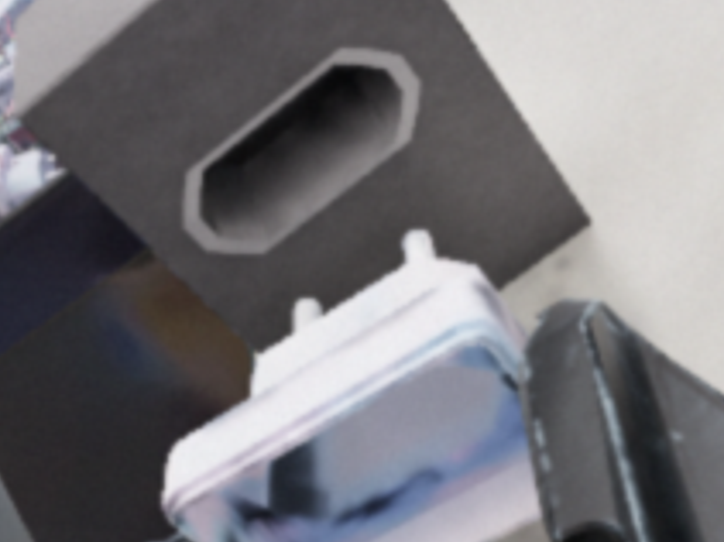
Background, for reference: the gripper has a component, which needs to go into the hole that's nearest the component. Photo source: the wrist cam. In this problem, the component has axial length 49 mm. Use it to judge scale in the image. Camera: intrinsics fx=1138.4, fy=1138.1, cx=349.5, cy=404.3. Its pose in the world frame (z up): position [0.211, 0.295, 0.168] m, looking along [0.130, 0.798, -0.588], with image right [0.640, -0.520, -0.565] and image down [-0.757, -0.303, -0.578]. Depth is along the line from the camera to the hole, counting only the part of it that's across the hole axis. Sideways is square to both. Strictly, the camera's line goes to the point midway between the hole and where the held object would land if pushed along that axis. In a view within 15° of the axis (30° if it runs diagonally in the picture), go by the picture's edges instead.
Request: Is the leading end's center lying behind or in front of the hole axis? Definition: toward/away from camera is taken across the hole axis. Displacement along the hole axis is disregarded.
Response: behind
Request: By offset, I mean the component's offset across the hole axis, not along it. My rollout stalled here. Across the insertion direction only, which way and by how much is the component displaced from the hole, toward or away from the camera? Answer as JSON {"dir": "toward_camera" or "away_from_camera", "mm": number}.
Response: {"dir": "away_from_camera", "mm": 8.6}
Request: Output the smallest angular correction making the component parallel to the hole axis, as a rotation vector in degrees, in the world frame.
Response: [5, -2, 9]
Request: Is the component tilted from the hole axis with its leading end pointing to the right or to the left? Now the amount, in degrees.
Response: right, 10°
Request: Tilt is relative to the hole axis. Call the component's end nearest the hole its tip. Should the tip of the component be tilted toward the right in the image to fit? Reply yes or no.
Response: no
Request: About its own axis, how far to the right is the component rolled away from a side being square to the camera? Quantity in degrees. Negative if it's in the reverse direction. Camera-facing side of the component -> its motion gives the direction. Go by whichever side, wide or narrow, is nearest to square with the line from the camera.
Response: -30
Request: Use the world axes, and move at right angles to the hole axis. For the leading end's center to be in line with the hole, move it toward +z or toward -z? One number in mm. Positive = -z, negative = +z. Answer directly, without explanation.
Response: -8.6
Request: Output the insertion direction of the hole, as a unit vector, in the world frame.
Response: [0.40, 0.92, 0.00]
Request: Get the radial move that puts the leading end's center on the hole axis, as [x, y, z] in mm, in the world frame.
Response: [1.0, -0.4, 8.6]
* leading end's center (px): (360, 270)
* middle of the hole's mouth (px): (300, 156)
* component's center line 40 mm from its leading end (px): (379, 449)
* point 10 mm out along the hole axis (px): (313, 183)
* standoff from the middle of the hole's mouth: 23.7 mm
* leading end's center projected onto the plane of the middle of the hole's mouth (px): (326, 198)
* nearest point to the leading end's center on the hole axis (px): (332, 225)
